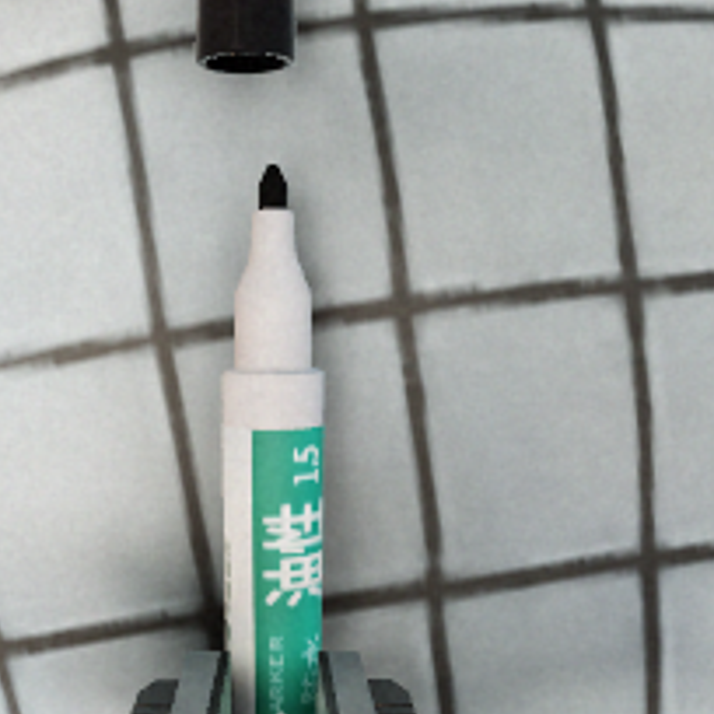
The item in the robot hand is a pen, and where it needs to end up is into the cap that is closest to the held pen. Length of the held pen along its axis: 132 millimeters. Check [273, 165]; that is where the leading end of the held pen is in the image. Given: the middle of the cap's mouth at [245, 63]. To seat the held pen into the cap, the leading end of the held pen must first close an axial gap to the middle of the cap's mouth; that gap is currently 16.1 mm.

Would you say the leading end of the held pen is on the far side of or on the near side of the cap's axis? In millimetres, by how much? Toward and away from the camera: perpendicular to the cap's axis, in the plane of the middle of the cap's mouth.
Hard to tell from this view: probably between 5 mm to the near side and 5 mm to the far side. A closer look or another angle would help.
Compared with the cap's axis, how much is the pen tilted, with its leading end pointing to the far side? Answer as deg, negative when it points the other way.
1.0
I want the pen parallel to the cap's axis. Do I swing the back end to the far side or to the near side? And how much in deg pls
far side, 1.0°
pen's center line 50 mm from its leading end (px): [273, 491]
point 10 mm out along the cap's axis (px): [245, 126]
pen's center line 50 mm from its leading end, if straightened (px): [275, 490]
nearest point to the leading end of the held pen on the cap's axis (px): [246, 165]
